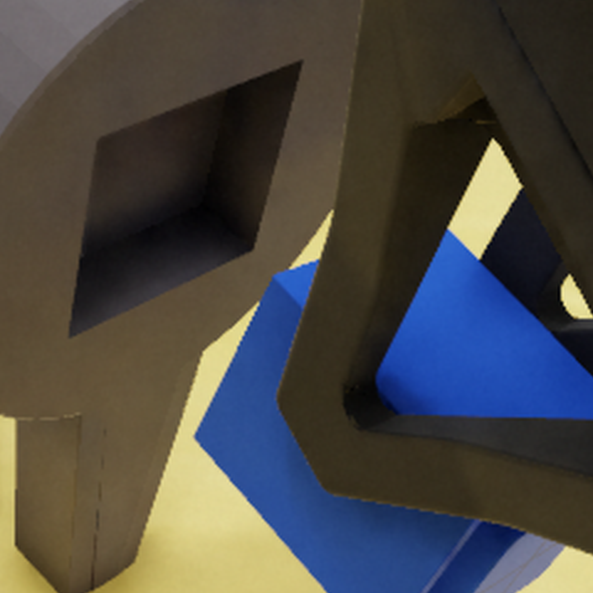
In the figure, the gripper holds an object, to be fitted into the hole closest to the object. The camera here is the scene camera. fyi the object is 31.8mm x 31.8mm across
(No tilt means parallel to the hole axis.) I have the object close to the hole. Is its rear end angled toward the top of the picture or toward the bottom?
Bottom

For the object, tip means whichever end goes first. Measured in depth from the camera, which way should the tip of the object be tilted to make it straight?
Away from the camera

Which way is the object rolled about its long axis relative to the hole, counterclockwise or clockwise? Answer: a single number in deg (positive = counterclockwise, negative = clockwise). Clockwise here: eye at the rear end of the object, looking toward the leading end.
-6.9

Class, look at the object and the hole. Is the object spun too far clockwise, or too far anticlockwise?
clockwise

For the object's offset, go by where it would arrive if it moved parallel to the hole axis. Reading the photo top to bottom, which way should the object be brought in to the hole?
Toward the top

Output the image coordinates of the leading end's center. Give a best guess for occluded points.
[314, 326]

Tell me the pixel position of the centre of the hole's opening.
[184, 200]

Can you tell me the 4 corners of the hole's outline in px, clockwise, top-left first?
[97, 138], [303, 58], [253, 250], [67, 339]

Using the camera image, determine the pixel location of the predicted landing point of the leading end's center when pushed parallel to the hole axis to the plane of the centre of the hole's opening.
[178, 202]

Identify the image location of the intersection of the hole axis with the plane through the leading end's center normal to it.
[320, 323]

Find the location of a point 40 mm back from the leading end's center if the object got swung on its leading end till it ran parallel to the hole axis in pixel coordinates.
[529, 521]
